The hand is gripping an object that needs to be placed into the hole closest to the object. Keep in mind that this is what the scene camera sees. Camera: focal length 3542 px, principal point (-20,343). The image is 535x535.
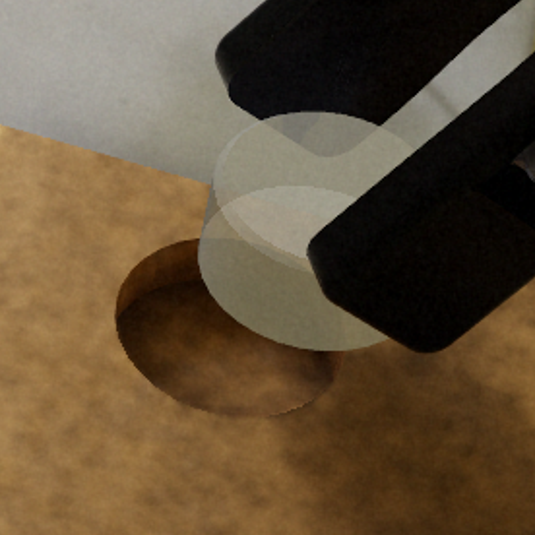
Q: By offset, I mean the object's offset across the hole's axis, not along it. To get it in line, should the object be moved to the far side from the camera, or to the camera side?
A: To the camera side, 3.9 mm.

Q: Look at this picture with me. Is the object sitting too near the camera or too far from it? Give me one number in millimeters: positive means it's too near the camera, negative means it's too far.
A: -3.9 mm

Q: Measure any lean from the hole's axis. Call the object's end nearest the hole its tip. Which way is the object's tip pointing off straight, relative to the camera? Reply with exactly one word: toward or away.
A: toward

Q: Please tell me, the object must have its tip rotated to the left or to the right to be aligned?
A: To the left.
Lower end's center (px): (312,266)
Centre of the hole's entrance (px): (230,325)
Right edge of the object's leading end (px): (425,295)
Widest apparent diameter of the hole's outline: 235 px
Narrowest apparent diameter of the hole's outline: 174 px
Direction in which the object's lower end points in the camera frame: [-0.10, 0.68, 0.72]
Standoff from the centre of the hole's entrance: 9.5 mm
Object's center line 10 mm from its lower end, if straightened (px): (329,209)
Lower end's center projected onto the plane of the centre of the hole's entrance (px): (297,318)
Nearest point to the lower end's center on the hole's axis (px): (245,273)
